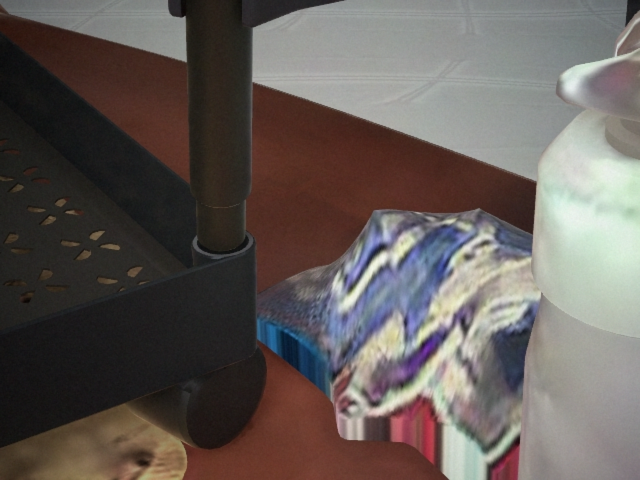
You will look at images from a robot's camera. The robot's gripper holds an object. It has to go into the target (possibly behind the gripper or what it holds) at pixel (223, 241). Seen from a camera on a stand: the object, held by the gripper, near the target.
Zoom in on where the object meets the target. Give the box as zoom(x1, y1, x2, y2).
zoom(90, 80, 320, 310)
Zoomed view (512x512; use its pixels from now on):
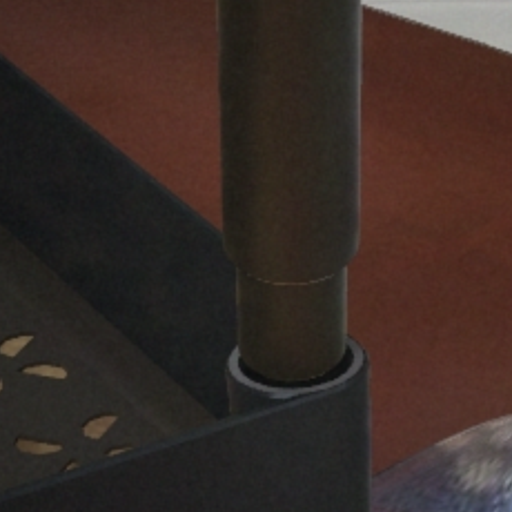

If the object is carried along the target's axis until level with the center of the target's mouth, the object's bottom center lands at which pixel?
(292,361)

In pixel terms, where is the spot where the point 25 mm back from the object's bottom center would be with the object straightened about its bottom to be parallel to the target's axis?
(280,171)

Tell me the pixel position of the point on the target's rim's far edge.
(294,333)

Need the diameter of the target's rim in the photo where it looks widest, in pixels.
111

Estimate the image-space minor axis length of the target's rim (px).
54

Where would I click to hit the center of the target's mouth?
(296,359)

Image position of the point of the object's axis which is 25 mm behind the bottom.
(290,192)

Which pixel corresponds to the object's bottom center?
(291,348)

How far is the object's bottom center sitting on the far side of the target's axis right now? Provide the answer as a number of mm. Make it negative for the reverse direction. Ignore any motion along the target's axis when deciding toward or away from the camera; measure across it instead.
0

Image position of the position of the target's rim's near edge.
(297,387)

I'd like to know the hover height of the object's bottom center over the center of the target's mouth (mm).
2

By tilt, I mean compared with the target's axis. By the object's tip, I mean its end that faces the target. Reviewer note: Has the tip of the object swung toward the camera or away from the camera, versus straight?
The tip has swung 11° away from the camera.

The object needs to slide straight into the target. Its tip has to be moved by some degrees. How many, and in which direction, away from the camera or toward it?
11 degrees, toward the camera.

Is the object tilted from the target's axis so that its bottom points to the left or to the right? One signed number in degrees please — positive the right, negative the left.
-2

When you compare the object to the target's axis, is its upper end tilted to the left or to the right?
Right
